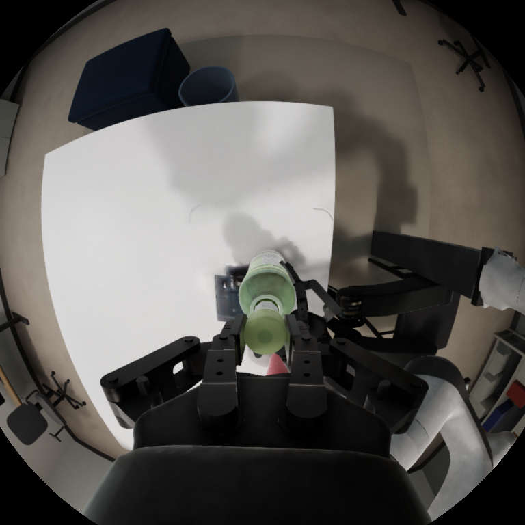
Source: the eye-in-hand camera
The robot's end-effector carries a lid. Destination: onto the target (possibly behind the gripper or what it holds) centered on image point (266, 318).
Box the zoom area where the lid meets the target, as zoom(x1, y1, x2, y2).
zoom(210, 260, 310, 360)
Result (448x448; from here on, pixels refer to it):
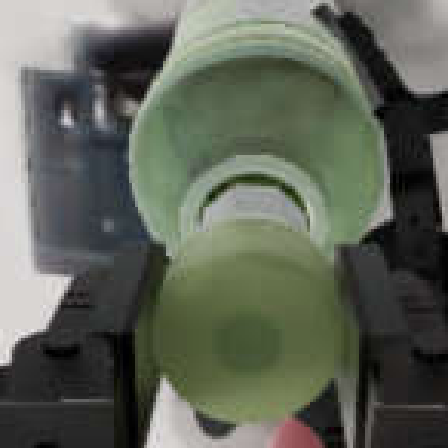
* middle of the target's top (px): (252, 261)
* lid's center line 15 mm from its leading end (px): (248, 336)
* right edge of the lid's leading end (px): (338, 303)
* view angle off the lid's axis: 21 degrees
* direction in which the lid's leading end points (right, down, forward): [0.03, -0.07, 1.00]
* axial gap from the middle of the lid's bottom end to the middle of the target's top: 37 mm
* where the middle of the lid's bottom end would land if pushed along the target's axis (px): (253, 211)
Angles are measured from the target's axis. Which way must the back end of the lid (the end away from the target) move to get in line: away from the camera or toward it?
Away from the camera
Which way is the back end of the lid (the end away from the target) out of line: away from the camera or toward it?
Toward it
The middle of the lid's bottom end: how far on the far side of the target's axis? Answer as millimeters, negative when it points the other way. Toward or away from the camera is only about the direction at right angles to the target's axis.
-11
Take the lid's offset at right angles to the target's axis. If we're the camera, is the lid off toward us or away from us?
toward us
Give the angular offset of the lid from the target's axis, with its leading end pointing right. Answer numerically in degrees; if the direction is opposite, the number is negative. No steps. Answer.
0
